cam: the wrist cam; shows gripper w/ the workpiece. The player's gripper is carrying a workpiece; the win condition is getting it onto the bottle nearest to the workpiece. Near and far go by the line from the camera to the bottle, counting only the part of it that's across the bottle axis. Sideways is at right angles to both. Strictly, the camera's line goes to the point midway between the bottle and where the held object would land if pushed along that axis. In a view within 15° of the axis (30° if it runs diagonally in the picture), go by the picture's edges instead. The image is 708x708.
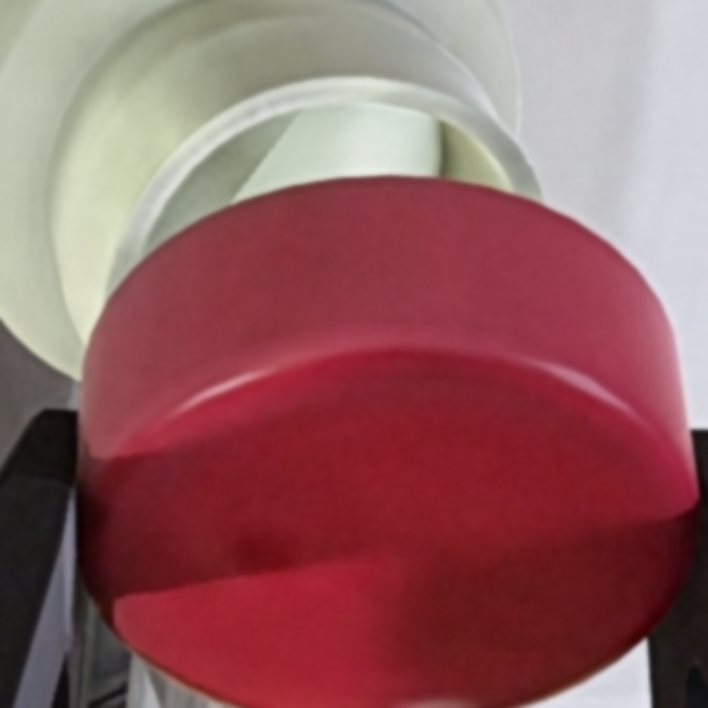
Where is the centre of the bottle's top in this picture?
[331, 292]

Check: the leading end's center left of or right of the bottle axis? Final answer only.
left

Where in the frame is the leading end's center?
[380, 390]

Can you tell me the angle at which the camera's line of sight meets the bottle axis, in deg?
33.9°

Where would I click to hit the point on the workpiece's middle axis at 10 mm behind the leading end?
[385, 513]

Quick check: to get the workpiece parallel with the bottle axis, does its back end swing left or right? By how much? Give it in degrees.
right, 21.6°

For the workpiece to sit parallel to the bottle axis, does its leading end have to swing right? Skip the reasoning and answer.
no

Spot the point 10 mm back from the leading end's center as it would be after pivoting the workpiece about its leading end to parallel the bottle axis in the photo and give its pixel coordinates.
[432, 475]

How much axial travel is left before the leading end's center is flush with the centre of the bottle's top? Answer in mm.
14 mm

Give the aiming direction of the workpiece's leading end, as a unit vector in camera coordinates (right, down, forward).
[-0.02, -0.66, 0.75]

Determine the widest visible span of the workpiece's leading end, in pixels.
596 px

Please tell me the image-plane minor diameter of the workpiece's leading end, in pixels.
398 px

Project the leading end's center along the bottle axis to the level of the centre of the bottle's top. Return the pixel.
[320, 291]

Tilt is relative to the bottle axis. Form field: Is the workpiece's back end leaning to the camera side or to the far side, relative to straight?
The back end leans 7.5° to the far side.

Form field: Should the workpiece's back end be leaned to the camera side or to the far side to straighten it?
The back end should be leaned 7.5° to the camera side.

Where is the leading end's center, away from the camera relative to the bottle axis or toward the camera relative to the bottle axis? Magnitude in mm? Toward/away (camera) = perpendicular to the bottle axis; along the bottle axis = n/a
toward, 1 mm
